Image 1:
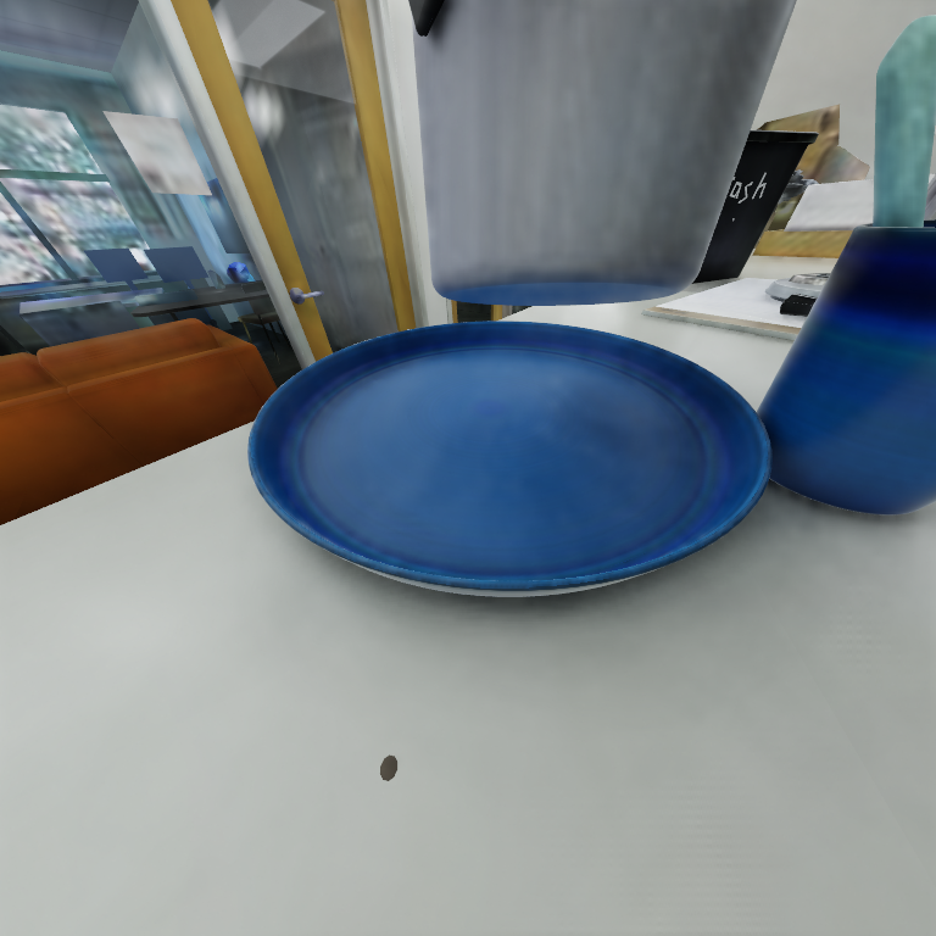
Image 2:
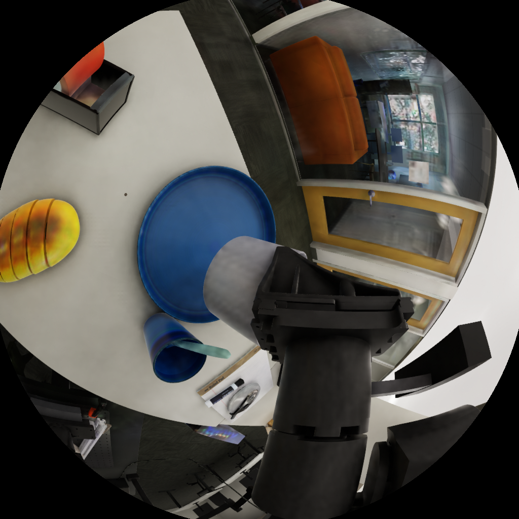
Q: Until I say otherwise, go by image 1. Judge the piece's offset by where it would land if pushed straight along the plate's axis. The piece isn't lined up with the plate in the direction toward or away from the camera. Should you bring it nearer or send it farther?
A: Nearer
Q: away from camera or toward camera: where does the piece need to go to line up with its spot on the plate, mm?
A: toward camera, 8.5 mm
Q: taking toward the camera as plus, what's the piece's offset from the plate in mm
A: -8.5 mm
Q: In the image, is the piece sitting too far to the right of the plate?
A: Yes
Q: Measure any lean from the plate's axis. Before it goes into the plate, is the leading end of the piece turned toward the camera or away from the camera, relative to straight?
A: toward
